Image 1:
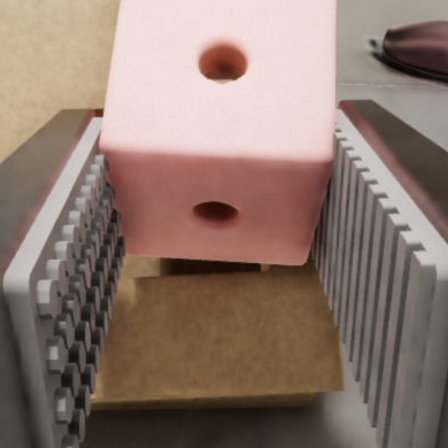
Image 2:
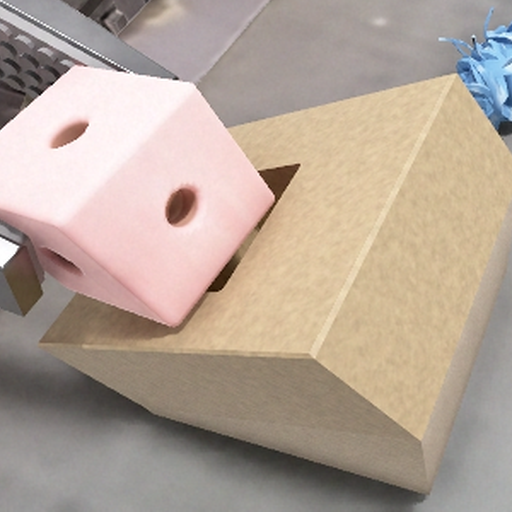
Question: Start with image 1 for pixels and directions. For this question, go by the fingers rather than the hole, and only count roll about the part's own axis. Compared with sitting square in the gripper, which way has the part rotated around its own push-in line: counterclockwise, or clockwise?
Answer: It has rotated clockwise, by 5 degrees.
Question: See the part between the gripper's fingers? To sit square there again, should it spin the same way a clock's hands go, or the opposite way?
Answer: It should spin the opposite way to a clock's hands, by 5°.
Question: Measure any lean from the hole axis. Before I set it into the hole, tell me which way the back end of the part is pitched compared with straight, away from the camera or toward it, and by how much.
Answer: Away from the camera by 16°
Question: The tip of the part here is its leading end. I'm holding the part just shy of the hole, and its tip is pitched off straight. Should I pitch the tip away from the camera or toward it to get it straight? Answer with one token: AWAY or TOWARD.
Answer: AWAY
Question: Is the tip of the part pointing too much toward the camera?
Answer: Yes
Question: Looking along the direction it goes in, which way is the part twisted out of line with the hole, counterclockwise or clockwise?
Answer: It's twisted 7° clockwise out of line.
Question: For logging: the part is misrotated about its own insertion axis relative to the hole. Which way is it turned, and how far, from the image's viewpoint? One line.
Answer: clockwise 7 degrees
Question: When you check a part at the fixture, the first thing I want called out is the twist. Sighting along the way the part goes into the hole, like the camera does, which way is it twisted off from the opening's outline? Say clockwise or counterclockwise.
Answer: clockwise
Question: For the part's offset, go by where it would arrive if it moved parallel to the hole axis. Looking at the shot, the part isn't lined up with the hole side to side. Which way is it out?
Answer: Right
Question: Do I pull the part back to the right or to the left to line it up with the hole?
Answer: left
